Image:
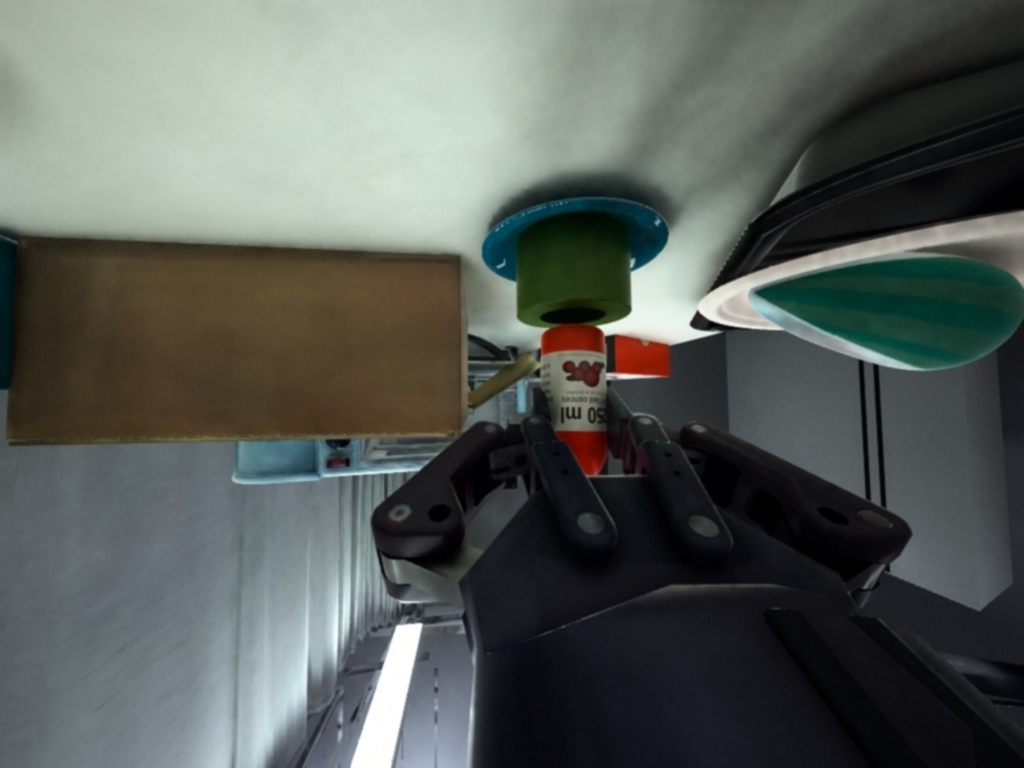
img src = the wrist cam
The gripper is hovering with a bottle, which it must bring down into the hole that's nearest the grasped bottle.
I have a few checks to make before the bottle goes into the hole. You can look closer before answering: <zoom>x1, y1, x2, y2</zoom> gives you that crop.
<zoom>420, 250, 680, 510</zoom>
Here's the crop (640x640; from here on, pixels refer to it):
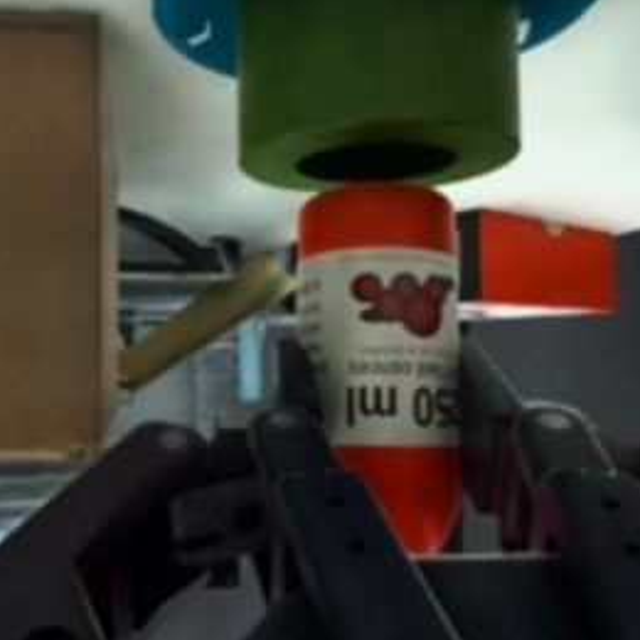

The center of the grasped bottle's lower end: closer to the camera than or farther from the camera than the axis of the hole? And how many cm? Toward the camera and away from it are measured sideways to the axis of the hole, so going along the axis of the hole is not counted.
closer, 0.25 cm

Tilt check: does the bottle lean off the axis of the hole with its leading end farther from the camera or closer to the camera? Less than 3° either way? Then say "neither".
farther
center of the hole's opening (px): (374, 164)
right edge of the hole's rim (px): (458, 159)
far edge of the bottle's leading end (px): (375, 220)
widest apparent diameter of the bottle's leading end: 147 px
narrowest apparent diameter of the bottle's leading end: 43 px
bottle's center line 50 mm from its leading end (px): (376, 430)
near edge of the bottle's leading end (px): (374, 177)
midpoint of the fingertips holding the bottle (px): (369, 376)
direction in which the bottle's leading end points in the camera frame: [0.02, -0.99, 0.13]
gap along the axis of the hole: 0.87 cm
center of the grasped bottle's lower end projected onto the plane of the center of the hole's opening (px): (374, 161)
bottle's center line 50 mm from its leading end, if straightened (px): (378, 429)
